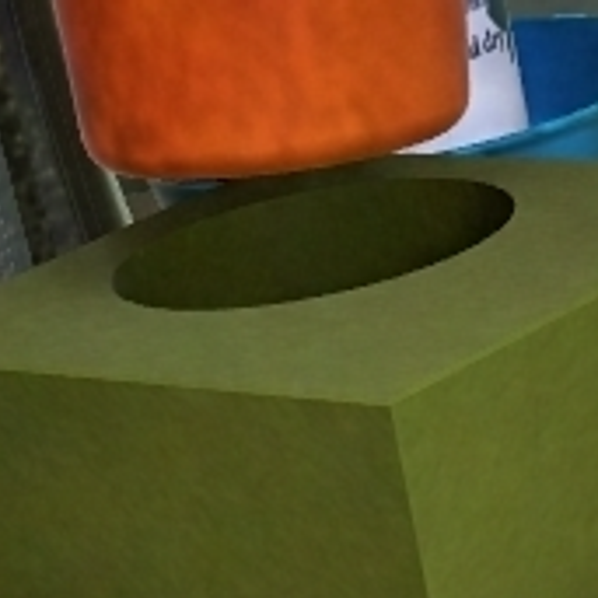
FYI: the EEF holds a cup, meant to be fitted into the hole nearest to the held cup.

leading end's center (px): [280, 147]
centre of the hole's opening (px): [312, 241]
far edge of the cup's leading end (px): [274, 121]
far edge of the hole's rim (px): [302, 192]
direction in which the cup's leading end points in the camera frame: [0.12, 0.96, 0.24]
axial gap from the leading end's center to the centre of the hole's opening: 18.0 mm
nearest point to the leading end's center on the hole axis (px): [291, 141]
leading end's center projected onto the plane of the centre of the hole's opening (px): [301, 248]
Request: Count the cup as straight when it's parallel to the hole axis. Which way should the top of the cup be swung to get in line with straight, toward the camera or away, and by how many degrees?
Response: Toward the camera, 4.7°
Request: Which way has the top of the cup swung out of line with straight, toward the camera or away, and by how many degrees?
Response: Away from the camera, 4.7°
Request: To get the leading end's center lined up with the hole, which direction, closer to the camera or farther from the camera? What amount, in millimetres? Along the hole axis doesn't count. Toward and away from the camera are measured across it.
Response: Unclear from this view: probably between 1.0 mm closer and 9.0 mm farther. I'd look again from closer, or from another side.
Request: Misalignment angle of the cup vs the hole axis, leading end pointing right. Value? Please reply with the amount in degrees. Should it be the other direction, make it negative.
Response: -4.4
